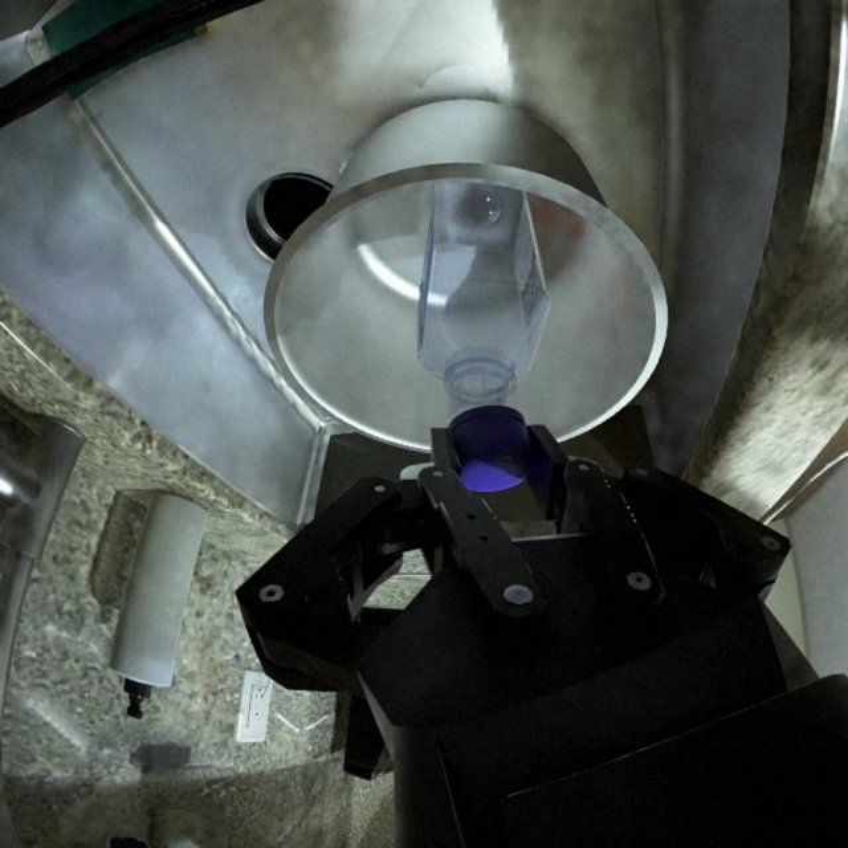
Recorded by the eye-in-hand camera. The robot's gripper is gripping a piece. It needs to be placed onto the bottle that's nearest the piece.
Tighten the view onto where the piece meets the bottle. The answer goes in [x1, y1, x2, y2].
[400, 370, 540, 510]
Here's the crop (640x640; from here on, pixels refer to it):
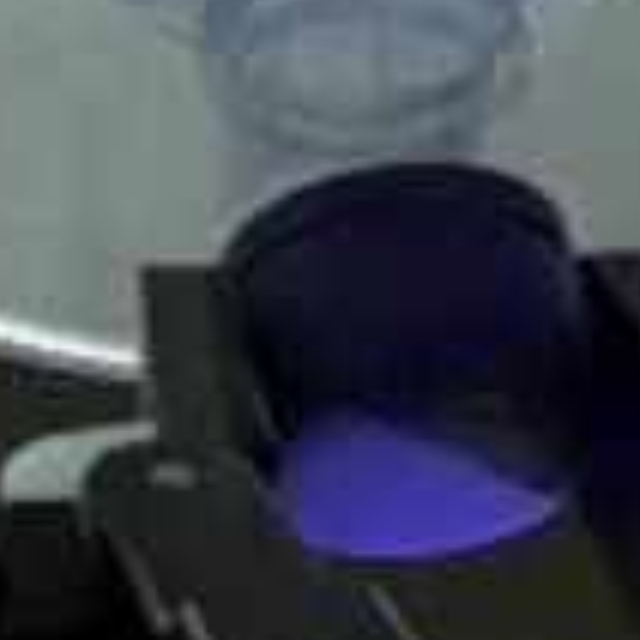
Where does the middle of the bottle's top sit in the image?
(364, 241)
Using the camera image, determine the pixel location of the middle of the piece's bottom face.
(393, 266)
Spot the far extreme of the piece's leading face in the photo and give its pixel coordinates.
(391, 355)
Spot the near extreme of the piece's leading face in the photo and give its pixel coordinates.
(394, 162)
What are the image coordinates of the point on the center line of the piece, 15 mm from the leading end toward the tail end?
(415, 416)
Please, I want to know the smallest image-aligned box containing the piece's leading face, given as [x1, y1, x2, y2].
[215, 161, 568, 356]
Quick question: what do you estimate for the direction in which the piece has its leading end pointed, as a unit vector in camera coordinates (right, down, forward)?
[-0.05, -0.83, 0.55]
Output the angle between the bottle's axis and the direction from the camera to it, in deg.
57
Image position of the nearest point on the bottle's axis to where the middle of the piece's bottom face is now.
(363, 267)
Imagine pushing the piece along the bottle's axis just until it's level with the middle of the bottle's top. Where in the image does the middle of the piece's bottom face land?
(393, 240)
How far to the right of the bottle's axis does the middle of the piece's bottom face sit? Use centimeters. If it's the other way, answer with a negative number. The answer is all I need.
0.3
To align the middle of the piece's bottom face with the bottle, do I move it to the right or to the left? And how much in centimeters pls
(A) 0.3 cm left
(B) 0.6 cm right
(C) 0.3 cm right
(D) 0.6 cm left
A
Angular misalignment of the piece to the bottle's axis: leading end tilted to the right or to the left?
left
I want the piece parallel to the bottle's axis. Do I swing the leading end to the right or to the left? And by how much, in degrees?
7° right
